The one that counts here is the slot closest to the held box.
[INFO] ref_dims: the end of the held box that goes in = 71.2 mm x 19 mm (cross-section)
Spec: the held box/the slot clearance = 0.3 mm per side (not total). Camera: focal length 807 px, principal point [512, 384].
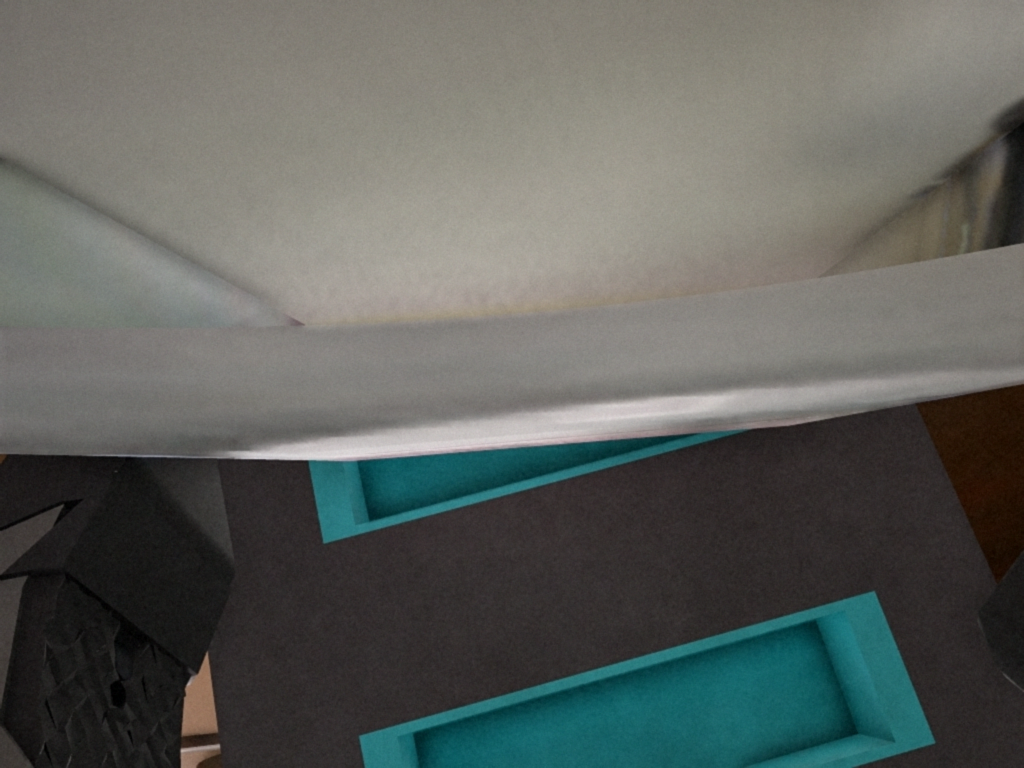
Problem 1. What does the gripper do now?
Tilt the held box's back end 13° away from the camera, pivoting on its leading end. Twist it 11° counterclockwise, as seen from its back end. Shift the held box 2 mm left and 3 mm towards the camera. Then push it straight in.

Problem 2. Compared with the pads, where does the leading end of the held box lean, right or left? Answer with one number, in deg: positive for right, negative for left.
-9

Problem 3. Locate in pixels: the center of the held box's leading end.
[562, 385]

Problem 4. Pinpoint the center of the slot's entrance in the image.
[549, 415]

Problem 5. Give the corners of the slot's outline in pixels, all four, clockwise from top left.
[333, 415], [729, 312], [769, 415], [355, 525]

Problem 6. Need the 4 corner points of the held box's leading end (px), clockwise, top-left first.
[344, 346], [775, 309], [789, 425], [351, 460]

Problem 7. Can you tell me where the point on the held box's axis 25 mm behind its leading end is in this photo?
[566, 366]

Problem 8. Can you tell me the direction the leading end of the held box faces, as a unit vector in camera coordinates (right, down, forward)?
[0.04, 0.10, 0.99]

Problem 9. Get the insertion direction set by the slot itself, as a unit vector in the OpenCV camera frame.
[0.03, 0.32, 0.95]

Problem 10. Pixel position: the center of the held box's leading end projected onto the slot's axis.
[550, 401]

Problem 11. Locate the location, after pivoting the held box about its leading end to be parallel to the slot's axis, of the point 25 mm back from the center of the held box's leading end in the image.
[568, 324]

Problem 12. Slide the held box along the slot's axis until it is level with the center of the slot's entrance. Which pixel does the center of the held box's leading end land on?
[561, 399]
